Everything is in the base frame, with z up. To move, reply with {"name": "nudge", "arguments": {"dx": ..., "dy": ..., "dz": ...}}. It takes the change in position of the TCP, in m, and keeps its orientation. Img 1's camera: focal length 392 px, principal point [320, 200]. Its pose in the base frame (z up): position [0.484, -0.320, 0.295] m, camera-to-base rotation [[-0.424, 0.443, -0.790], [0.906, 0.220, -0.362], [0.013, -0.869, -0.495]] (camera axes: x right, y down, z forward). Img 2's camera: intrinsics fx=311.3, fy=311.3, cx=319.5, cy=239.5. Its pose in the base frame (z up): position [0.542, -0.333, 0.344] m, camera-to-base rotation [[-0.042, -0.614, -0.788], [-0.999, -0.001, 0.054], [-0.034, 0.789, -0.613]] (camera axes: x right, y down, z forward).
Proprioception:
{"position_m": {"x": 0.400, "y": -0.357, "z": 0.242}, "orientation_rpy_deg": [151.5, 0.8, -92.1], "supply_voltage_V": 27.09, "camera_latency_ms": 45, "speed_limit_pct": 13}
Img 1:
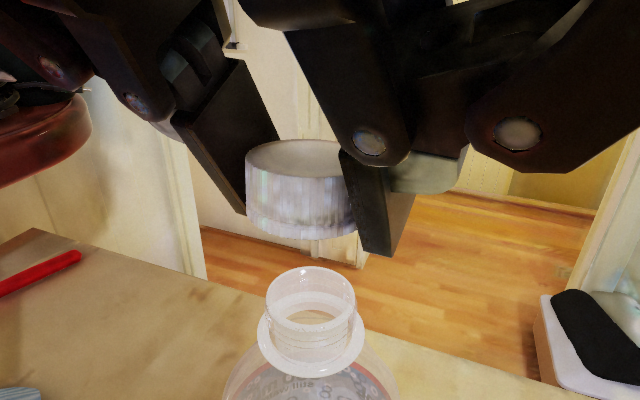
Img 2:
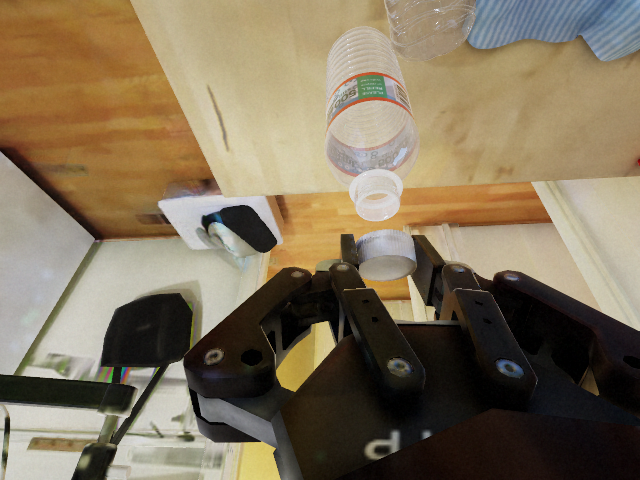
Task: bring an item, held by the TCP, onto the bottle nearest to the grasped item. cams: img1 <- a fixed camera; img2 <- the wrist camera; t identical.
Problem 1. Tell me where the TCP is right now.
{"x": 0.400, "y": -0.357, "z": 0.242}
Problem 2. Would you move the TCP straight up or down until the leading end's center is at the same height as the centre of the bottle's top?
{"name": "nudge", "arguments": {"dx": 0.000, "dy": 0.000, "dz": -0.027}}
